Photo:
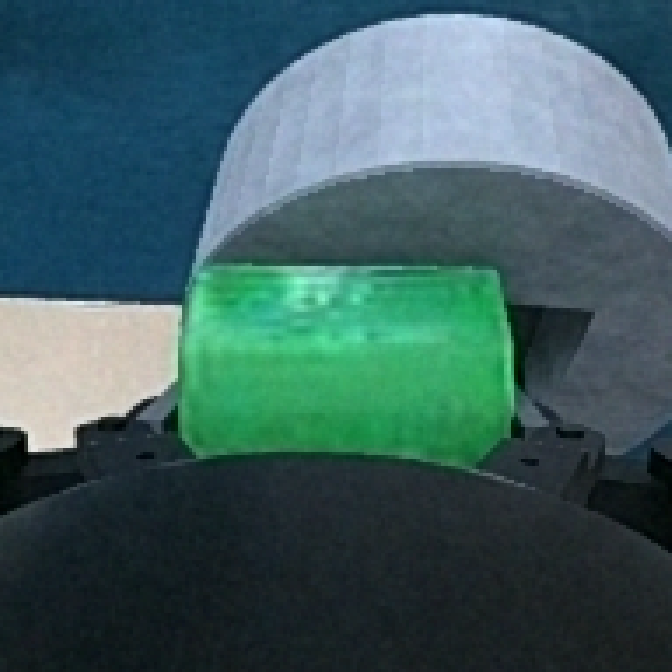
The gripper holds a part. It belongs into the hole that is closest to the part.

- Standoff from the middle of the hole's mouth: 10 mm
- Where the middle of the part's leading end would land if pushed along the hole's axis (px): [352, 336]
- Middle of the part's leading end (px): [349, 369]

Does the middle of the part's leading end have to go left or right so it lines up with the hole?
Right
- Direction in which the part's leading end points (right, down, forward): [-0.02, -0.72, 0.70]

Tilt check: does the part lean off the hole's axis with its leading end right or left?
Left

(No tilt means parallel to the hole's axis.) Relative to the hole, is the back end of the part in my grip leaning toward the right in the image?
Yes

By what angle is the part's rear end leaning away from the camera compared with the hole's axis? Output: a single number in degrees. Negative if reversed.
-9

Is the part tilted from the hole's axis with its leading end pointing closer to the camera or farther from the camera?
Farther
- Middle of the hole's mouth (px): [440, 377]

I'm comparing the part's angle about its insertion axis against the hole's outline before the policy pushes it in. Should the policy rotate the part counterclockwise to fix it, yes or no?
No.
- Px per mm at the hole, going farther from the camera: 2.3

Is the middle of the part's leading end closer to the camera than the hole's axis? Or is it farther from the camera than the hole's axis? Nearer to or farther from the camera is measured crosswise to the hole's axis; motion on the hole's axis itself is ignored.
Closer

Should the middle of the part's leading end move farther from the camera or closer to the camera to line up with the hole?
Farther
